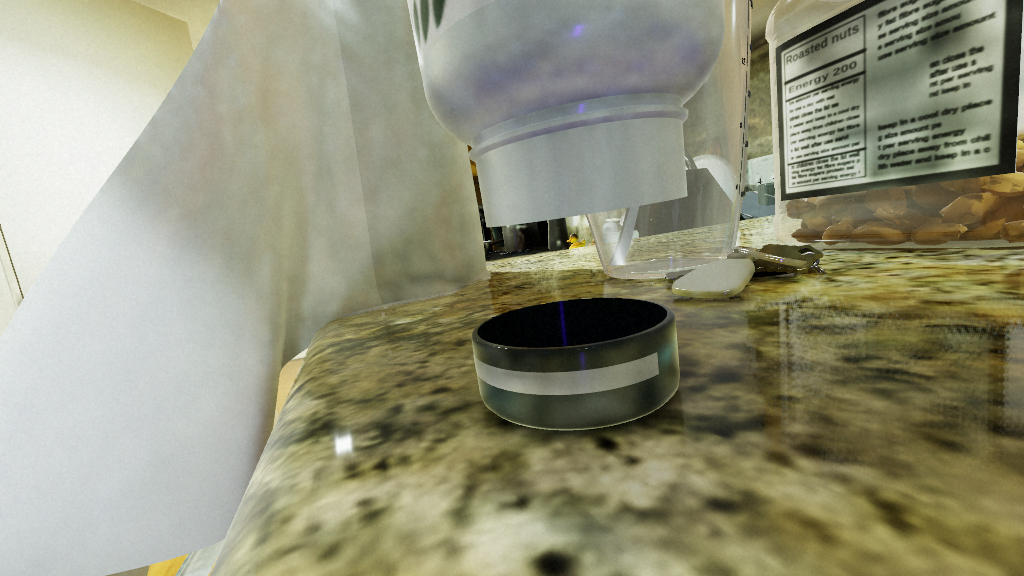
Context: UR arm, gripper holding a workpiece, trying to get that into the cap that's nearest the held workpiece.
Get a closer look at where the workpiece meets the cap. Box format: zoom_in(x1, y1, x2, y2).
zoom_in(300, 0, 810, 510)
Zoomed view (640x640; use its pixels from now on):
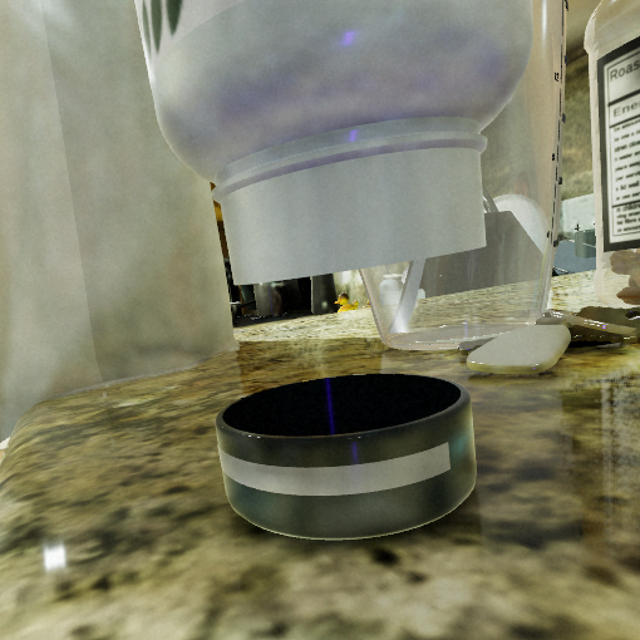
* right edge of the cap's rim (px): (458, 387)
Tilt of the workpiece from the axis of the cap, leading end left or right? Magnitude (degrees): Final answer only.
right, 1 deg
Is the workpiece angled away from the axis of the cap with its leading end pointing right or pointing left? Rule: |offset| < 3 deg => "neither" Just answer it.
neither
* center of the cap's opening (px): (337, 399)
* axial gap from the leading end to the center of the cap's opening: 20.6 mm
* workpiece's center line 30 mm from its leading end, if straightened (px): (330, 54)
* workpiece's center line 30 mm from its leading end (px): (327, 49)
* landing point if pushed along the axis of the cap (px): (368, 397)
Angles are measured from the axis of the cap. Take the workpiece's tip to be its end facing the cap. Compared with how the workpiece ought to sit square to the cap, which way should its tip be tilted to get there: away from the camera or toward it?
Toward it
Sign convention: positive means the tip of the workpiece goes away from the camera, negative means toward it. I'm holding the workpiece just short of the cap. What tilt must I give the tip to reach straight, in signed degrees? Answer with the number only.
-3
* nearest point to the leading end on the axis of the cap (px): (321, 270)
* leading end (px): (353, 265)
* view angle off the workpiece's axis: 88 deg
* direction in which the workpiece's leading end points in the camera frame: [0.16, 0.97, 0.19]
